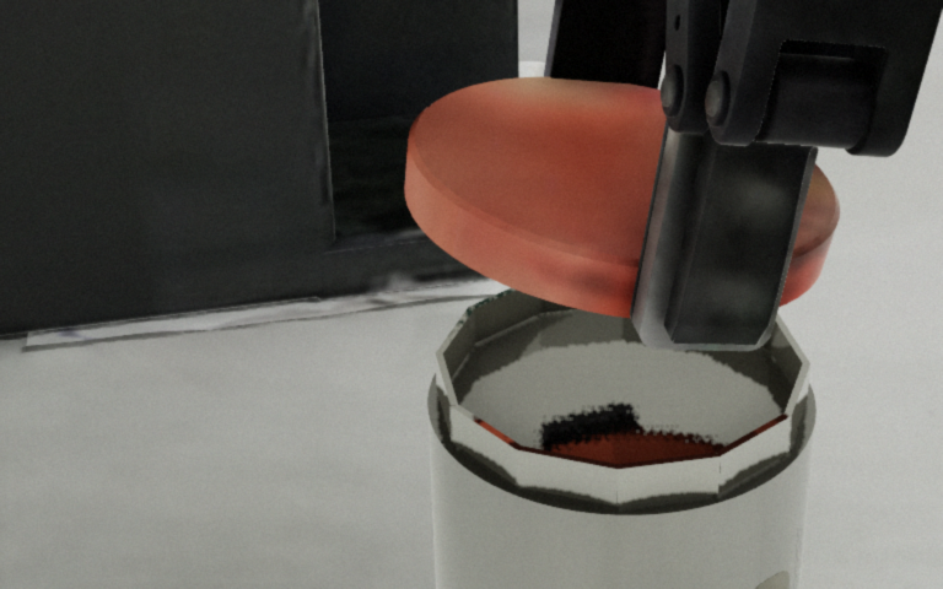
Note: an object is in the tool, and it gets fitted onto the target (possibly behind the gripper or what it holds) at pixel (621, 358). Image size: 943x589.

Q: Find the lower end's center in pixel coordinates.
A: (614, 213)
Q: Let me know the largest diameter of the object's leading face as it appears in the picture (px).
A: 427 px
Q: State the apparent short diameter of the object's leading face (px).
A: 182 px
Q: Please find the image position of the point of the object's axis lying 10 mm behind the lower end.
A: (624, 163)
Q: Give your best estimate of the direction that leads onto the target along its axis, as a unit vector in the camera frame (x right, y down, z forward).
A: [0.03, 0.86, 0.50]
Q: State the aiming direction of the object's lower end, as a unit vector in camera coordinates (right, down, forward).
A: [-0.14, 0.87, 0.48]
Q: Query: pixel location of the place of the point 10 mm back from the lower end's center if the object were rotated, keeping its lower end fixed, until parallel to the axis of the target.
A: (615, 163)
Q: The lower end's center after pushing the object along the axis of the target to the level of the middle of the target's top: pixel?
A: (611, 350)
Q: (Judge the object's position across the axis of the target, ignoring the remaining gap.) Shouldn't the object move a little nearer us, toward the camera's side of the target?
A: Yes
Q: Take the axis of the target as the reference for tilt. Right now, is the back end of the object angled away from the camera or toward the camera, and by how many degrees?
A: Away from the camera, 2.1 degrees
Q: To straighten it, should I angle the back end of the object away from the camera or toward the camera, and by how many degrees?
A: Toward the camera, 2.1 degrees
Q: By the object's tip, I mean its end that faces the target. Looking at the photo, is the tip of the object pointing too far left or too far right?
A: It's pointing too far left.
